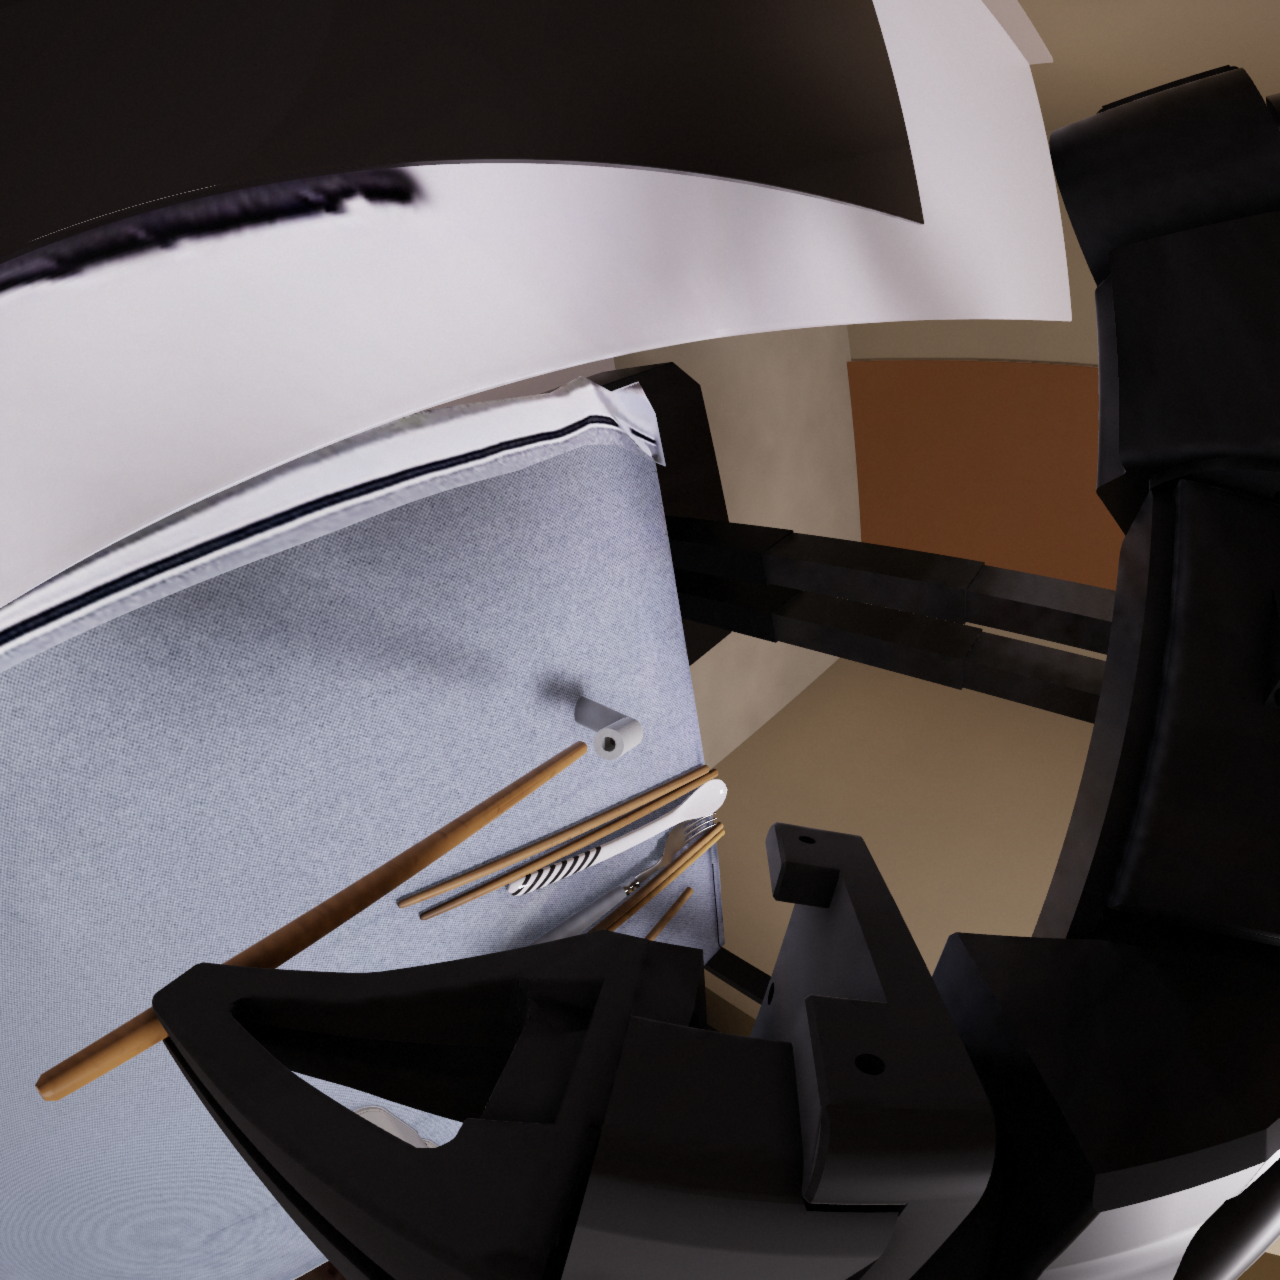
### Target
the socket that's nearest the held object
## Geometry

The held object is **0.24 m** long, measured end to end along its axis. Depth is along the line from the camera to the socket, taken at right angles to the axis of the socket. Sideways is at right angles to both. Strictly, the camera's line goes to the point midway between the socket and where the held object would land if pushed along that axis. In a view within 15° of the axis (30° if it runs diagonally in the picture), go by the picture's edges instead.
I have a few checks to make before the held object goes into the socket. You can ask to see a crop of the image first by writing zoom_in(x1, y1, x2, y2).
zoom_in(540, 680, 640, 780)
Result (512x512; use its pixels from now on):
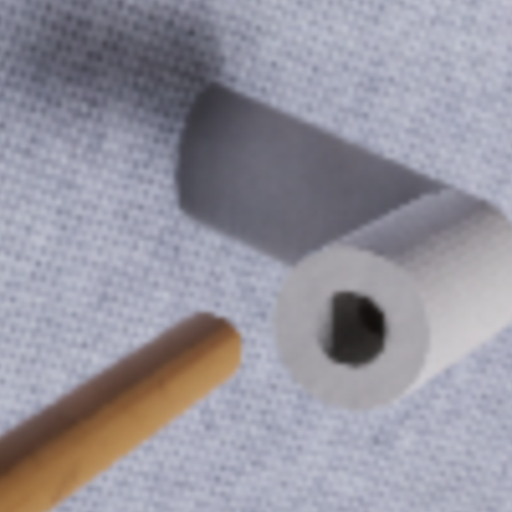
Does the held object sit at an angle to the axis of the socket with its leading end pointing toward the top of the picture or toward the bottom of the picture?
up
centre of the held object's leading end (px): [210, 346]
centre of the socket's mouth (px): [350, 329]
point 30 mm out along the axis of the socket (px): [227, 401]
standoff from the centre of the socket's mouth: 28.6 mm
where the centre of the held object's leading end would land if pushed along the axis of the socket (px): [328, 282]
